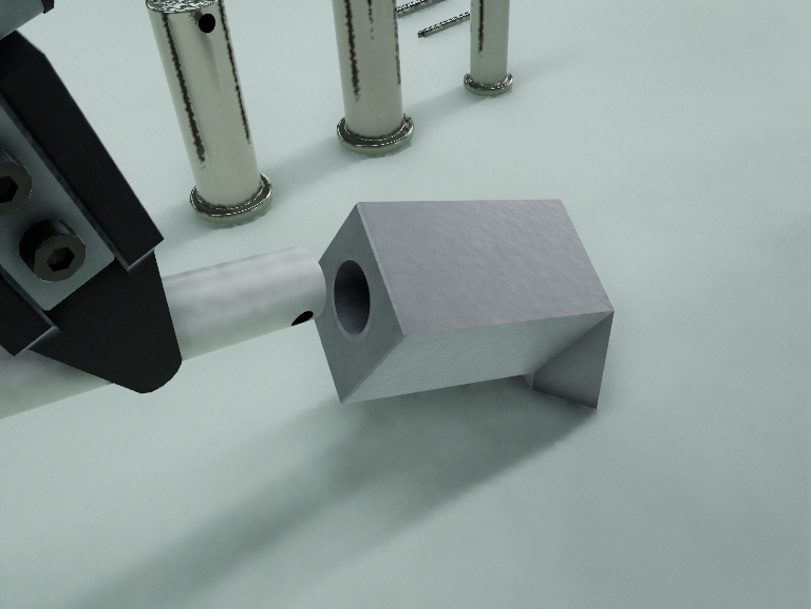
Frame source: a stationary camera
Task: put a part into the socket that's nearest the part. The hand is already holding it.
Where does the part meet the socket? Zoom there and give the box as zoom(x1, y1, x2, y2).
zoom(110, 120, 400, 410)
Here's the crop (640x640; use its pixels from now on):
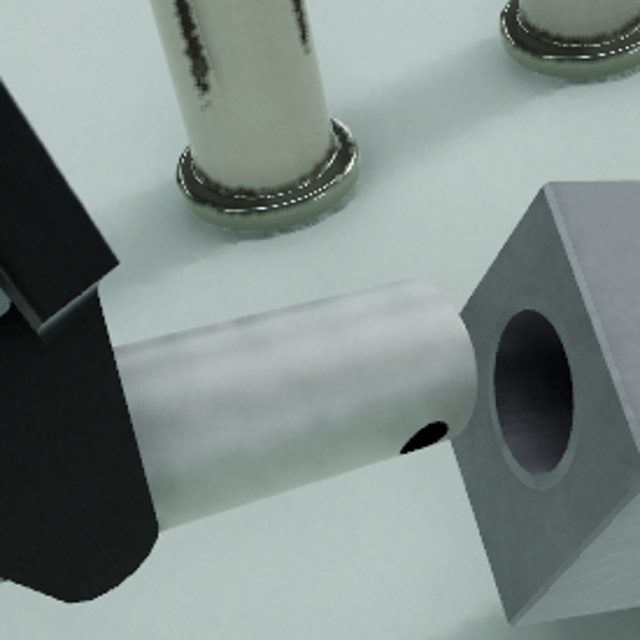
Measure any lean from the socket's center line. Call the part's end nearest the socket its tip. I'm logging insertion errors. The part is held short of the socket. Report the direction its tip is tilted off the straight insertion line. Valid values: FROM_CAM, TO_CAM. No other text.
FROM_CAM
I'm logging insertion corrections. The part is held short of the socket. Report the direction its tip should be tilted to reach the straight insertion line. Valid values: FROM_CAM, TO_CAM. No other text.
TO_CAM
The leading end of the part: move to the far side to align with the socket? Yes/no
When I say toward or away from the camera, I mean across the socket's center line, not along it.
yes
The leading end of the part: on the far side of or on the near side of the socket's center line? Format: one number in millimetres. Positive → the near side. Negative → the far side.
1.6
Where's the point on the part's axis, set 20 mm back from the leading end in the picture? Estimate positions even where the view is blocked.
[212, 418]
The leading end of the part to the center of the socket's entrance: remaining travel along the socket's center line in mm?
10.3 mm
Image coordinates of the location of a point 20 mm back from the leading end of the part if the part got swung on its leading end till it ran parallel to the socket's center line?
[182, 377]
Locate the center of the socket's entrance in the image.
[532, 392]
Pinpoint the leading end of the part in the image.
[425, 359]
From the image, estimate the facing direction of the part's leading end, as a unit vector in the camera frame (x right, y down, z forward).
[0.70, -0.23, 0.68]
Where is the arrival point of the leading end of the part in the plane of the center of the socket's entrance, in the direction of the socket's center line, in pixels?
[537, 351]
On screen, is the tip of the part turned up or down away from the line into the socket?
up
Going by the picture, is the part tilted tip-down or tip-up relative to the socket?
tip-up
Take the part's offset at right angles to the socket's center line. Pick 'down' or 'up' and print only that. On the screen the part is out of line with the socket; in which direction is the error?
up
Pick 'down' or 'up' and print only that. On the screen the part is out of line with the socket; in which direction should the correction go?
down
